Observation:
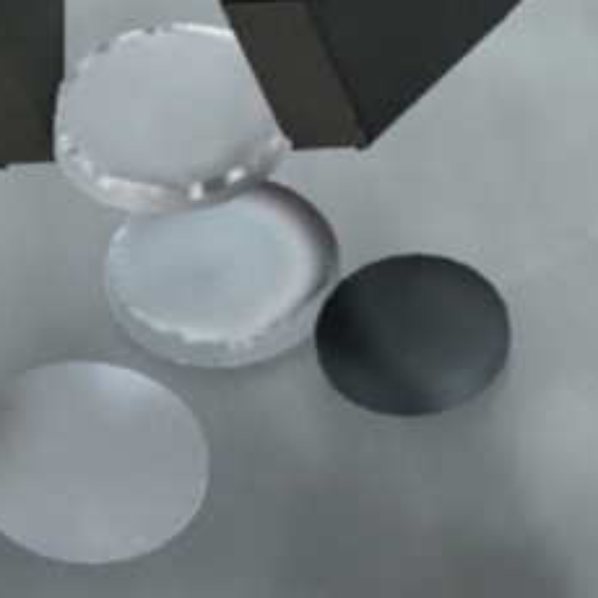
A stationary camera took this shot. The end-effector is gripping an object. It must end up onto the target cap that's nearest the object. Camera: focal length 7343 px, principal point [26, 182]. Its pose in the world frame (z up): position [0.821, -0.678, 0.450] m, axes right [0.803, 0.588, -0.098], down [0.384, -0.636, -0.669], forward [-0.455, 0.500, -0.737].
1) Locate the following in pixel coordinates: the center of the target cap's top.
[221, 256]
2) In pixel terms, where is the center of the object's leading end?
[174, 128]
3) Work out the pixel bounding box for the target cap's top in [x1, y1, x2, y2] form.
[104, 168, 339, 345]
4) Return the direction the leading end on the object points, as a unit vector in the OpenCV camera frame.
[0.11, 0.72, 0.69]
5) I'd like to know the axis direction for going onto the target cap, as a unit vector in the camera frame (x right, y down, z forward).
[0.10, 0.67, 0.74]
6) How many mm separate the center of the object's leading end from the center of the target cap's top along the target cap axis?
26.9 mm
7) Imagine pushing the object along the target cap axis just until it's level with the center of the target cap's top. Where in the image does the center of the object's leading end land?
[202, 353]
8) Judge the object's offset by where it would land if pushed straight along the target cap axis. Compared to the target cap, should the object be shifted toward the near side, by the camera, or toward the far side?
Toward the far side, 10.2 mm.
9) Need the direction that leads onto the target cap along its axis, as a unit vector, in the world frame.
[0.00, 0.00, -1.00]
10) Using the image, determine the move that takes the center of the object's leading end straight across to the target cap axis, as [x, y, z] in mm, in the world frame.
[-4.7, 9.4, 0.0]
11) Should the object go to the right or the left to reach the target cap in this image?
The right
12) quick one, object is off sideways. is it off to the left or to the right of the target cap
to the left
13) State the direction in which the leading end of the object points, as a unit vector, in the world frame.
[0.05, -0.05, -1.00]
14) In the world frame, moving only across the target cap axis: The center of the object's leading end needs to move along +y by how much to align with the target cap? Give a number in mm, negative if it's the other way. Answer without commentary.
9.4
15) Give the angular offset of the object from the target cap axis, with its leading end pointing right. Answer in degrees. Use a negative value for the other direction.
0
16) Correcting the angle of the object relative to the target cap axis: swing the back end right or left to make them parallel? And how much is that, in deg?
0°
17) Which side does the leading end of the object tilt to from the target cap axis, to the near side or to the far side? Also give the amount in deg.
4° to the near side
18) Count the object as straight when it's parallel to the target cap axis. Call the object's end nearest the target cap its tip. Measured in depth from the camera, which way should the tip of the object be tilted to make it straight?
Away from the camera
